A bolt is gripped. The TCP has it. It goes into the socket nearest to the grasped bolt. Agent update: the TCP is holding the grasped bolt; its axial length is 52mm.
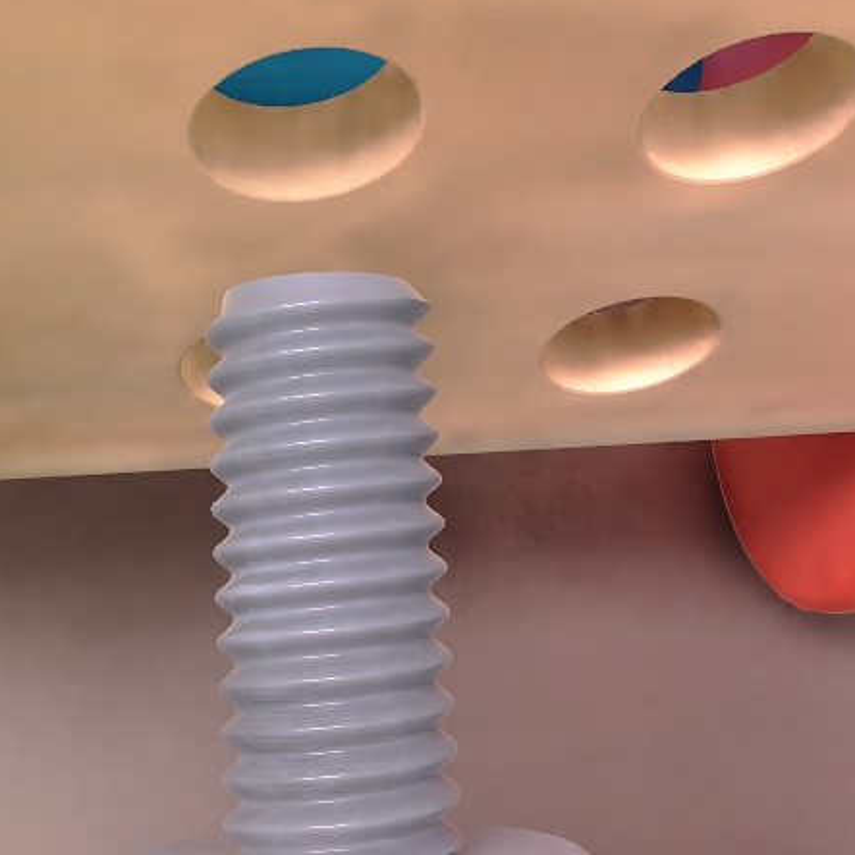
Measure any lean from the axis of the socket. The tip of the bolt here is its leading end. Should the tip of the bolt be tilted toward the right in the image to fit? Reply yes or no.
no
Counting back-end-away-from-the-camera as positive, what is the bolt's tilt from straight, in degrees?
23 degrees
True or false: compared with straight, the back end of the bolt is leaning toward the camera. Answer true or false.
false
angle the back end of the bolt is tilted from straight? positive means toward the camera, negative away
-23°
